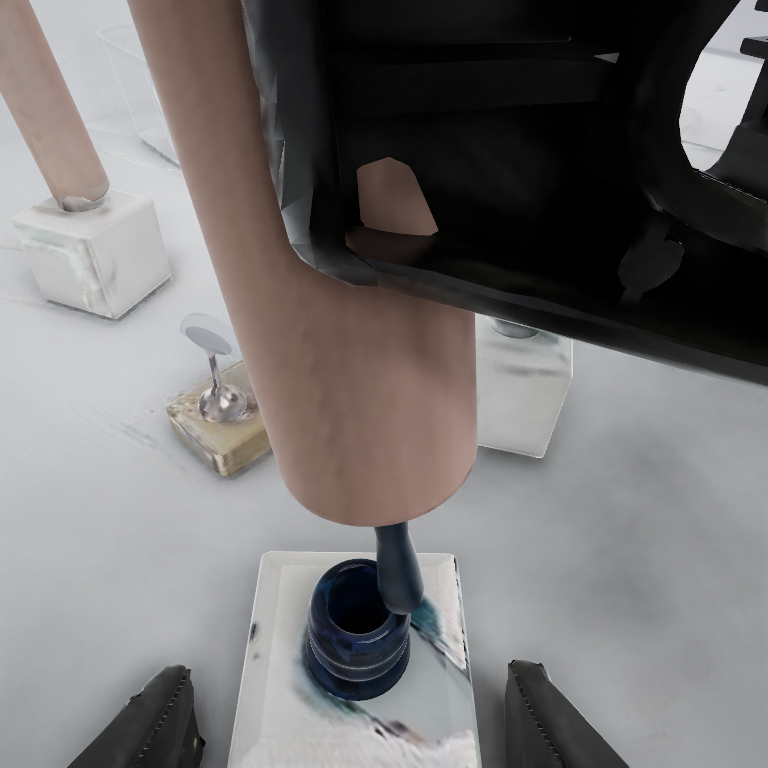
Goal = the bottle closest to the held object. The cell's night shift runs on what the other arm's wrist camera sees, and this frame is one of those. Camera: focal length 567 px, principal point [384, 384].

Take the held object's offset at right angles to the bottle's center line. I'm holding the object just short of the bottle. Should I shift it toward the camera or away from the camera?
I should shift it away from the camera.

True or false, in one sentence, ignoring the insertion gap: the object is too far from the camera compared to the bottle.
False, it is not too far from the camera.

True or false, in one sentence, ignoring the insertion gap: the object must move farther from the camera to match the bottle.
True, it must move farther from the camera.

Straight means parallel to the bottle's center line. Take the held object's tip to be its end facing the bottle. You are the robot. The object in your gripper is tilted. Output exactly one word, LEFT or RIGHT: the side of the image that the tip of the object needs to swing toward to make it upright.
LEFT

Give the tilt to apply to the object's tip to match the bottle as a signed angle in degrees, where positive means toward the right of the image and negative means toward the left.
-9°

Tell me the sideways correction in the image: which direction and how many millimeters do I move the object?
Left, 4.9 mm
